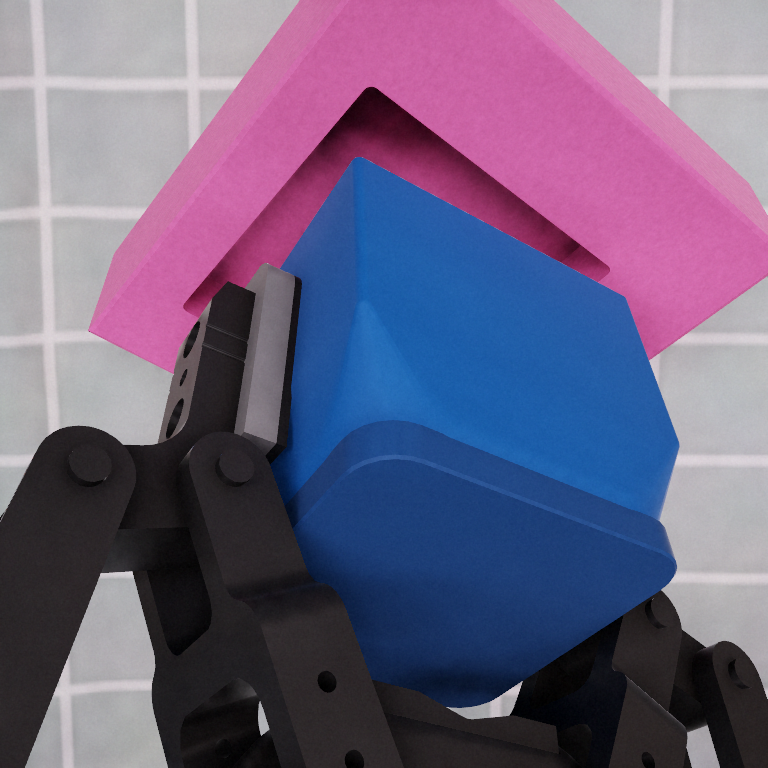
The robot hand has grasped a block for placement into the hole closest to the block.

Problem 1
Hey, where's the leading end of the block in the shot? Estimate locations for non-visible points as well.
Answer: (409, 341)
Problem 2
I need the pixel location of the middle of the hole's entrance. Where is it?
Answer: (393, 289)
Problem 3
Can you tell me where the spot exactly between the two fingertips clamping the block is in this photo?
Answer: (420, 376)
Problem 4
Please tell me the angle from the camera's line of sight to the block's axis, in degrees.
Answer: 42.6 degrees
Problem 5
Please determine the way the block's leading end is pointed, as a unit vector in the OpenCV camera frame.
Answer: [-0.04, -0.71, 0.70]
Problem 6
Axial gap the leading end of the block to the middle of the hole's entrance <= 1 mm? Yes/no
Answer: No
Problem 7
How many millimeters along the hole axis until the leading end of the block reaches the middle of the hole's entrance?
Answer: 15.3 mm
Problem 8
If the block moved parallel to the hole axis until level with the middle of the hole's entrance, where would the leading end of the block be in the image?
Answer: (406, 293)
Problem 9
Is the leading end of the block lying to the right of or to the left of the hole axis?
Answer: Right
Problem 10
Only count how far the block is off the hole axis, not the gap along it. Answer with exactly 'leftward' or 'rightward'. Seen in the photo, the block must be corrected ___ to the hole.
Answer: leftward
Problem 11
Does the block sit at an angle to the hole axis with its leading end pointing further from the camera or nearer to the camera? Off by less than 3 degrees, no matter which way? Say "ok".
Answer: ok
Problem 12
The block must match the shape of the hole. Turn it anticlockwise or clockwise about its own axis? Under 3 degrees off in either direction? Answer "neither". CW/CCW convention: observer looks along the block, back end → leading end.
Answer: Clockwise
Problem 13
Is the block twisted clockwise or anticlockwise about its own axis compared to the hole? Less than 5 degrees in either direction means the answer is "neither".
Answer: Anticlockwise
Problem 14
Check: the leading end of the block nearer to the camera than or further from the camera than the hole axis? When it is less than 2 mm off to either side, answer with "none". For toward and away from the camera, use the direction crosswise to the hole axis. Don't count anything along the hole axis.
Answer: none
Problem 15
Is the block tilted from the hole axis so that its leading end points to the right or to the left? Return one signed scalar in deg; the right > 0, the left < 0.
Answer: -1.4
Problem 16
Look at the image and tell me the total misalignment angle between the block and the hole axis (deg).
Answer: 1.4 degrees
